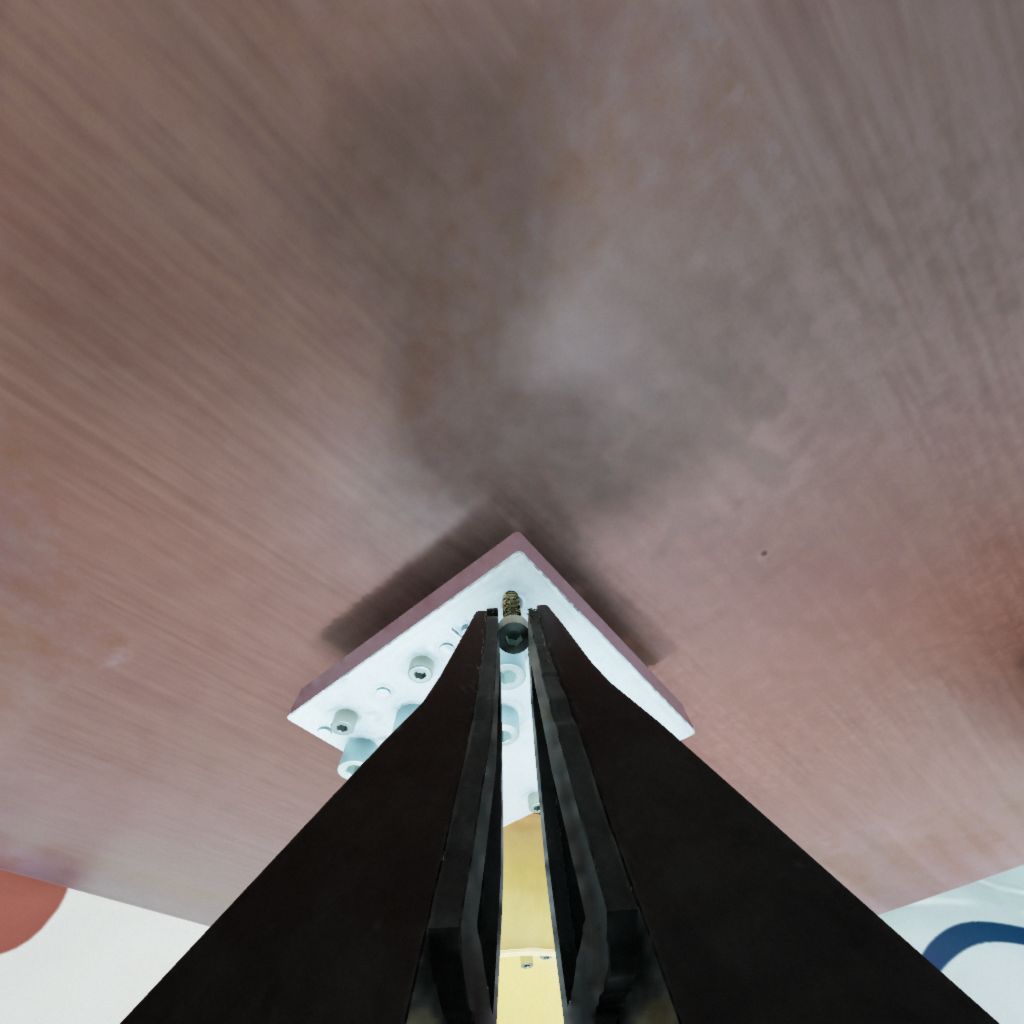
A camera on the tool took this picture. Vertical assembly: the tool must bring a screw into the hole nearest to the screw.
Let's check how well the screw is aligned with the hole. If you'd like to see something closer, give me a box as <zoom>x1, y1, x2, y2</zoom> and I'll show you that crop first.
<zoom>420, 540, 610, 730</zoom>
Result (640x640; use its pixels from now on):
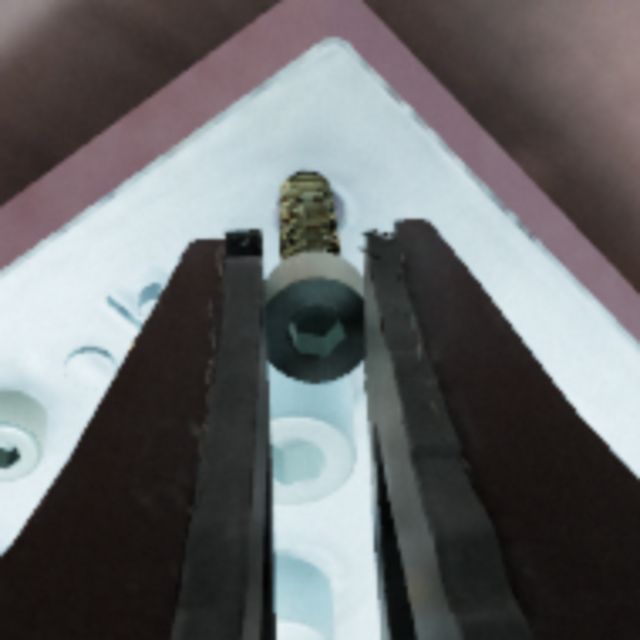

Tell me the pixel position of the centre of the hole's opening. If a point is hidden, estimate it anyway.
(309, 214)

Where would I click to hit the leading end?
(304, 190)

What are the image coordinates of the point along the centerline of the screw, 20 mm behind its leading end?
(313, 300)

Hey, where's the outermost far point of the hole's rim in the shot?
(310, 241)

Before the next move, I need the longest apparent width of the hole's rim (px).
70 px

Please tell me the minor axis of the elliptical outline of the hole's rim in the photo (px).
55 px

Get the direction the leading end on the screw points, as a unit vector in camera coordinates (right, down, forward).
[-0.04, -0.19, 0.98]

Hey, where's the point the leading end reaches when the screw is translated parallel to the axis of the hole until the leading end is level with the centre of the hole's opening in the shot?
(303, 161)

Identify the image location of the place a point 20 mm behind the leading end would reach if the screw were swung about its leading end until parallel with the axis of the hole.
(314, 361)

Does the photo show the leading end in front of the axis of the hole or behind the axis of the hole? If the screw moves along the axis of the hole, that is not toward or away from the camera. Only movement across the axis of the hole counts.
in front

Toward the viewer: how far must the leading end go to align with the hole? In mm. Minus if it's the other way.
-6.0

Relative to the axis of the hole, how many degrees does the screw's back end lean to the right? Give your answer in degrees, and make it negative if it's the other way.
1

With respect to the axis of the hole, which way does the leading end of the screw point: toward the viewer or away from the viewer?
away
